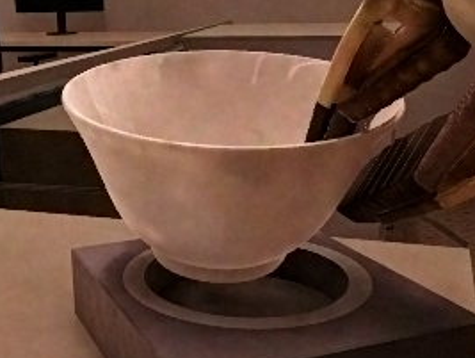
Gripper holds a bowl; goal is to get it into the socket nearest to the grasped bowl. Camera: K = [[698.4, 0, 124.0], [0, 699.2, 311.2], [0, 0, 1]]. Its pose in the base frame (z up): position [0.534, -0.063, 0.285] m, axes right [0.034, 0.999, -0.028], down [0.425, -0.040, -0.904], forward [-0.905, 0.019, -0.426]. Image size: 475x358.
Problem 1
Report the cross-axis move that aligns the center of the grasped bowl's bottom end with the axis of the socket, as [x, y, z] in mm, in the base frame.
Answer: [13.6, 9.2, 0.0]

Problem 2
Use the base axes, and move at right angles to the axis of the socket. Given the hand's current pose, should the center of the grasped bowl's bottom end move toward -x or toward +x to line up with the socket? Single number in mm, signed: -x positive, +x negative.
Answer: -14

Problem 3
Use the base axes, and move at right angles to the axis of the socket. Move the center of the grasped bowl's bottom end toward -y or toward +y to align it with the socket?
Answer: +y

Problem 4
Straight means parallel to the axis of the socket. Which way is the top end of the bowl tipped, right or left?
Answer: It's tipped right.

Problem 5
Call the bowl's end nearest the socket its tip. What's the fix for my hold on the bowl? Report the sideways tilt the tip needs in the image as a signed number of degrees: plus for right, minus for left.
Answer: 2°

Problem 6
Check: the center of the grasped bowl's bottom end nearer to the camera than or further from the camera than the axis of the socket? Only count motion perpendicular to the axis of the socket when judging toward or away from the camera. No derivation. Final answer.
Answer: Further

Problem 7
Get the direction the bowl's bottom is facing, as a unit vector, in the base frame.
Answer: [-0.14, -0.01, -0.99]

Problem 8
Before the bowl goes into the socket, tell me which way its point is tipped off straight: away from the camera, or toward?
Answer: Away

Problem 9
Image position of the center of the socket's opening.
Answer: (244, 274)

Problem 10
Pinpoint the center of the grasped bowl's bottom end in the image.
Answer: (217, 249)

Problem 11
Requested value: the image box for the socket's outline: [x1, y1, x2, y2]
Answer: [143, 240, 349, 317]

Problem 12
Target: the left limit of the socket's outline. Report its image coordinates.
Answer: (144, 271)

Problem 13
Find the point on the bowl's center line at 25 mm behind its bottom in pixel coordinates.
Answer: (221, 195)

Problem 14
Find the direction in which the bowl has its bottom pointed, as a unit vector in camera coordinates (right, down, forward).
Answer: [0.01, 0.84, 0.55]

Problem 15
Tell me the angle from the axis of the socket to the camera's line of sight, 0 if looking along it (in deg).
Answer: 68°

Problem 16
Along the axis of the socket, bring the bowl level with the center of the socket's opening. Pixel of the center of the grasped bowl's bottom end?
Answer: (217, 263)
